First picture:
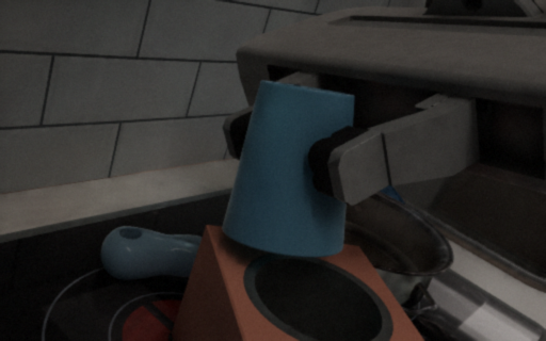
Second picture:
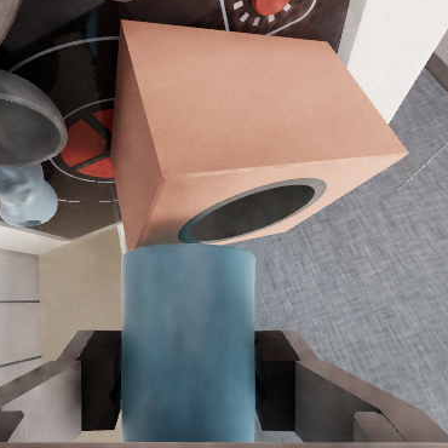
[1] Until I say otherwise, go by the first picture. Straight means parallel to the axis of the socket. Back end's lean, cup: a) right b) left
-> b

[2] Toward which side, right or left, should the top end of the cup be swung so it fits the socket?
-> right

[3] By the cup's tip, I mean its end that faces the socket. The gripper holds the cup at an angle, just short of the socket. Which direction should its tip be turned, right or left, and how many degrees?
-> Left, 11.3 degrees

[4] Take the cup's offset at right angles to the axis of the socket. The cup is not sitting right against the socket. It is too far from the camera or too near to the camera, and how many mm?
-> Too far from the camera, by 15 mm.

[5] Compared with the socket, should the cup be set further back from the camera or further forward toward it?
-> Further forward

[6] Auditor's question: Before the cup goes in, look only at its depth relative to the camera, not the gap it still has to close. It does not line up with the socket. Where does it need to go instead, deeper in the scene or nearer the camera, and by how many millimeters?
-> Nearer the camera, 15 mm

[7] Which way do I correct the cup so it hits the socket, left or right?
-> right

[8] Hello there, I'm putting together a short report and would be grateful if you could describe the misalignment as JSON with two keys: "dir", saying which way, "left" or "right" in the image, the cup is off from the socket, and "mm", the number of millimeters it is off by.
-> {"dir": "left", "mm": 19}

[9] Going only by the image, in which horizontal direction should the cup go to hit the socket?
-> Rightward

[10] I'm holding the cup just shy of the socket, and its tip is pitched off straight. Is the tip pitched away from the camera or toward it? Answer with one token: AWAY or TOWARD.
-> TOWARD

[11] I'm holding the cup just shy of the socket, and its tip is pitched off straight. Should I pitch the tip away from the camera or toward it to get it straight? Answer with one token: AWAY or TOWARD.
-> AWAY
